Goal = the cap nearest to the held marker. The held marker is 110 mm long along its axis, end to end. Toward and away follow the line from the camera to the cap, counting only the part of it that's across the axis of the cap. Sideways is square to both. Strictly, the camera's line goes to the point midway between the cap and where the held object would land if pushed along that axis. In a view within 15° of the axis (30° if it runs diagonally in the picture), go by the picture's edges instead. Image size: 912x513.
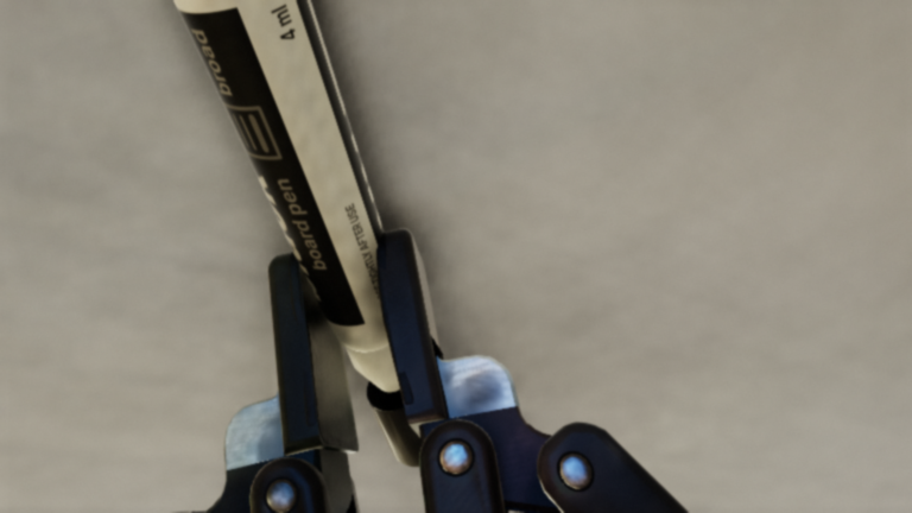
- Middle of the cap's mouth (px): [395, 385]
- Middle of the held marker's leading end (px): [393, 378]
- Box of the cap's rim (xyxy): [367, 361, 423, 411]
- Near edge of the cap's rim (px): [407, 406]
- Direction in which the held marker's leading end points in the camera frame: [0.17, 0.73, 0.66]
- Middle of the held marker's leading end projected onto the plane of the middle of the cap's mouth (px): [397, 386]
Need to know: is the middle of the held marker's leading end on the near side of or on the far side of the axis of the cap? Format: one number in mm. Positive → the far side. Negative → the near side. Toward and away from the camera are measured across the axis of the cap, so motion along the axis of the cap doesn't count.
-0.5
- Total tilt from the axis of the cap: 5°
